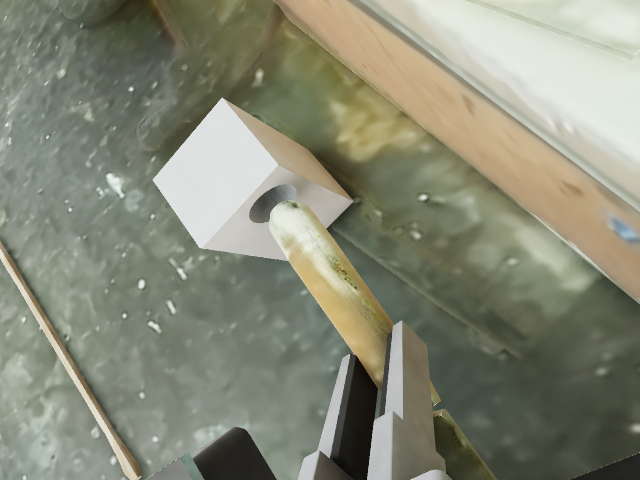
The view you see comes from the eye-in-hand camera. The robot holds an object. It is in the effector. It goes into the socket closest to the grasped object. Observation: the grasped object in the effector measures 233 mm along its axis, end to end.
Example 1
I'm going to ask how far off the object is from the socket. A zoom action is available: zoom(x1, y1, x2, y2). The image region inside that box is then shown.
zoom(220, 130, 450, 360)
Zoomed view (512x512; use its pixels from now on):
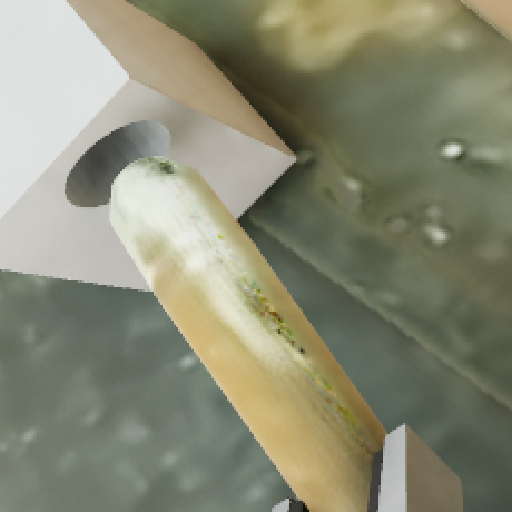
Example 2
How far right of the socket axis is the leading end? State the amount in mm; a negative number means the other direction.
1.9
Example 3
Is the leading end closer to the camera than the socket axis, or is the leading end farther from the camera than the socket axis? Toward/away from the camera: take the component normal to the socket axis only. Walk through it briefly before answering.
Leading end at (139, 174), socket at (118, 165)
Gap along the axis ≈ 5.3 mm
Pushed straight in, it lands at (123, 154)
Its miss has a component of 5.0 px closer to the camera
Scale that way ≈ 2.55 px/mm
Offset = 5.0 / 2.55 = 2.0 mm
So: Closer
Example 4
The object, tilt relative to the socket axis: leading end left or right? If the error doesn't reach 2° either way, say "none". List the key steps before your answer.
Leading end at (139, 174)
50 mm back along its center line: (291, 393)
If it were straight, that would be at (307, 382)
The difference has a component of 19.2 px left
At about 5.98 px/mm, that's 19.2 / 5.98 = 3.2 mm
Its rear end leans asin(3.2 / 50) = 4° that way, so its leading end points right
So: Right
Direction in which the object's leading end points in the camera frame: [-0.54, -0.75, 0.38]
